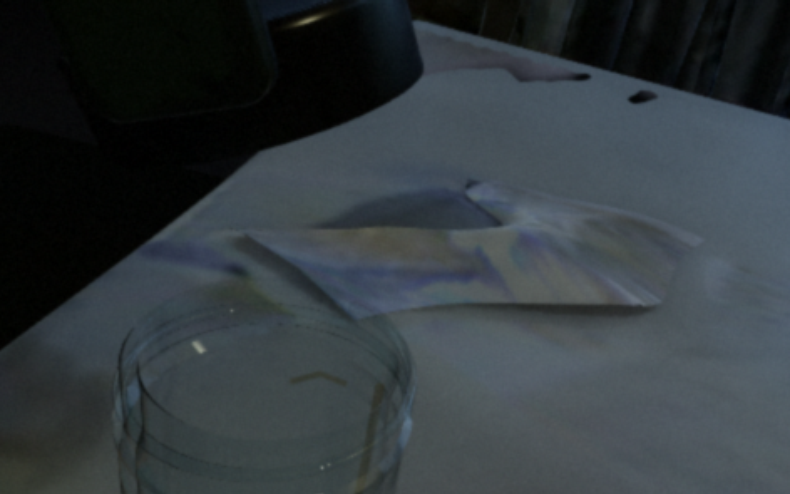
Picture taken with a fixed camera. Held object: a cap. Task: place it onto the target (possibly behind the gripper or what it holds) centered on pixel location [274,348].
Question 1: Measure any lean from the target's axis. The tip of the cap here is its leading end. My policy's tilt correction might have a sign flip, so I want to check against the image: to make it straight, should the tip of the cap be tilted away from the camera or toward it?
The tip should be tilted away from the camera.

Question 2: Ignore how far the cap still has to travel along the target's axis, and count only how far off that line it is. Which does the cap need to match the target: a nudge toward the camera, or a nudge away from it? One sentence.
It needs a nudge toward the camera.

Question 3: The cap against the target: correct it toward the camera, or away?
toward the camera

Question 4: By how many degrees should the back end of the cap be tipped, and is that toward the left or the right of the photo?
21°, toward the right.

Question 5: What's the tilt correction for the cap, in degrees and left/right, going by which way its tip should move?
21° left

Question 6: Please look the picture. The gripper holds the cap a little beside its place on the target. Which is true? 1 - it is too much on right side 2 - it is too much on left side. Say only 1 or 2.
2
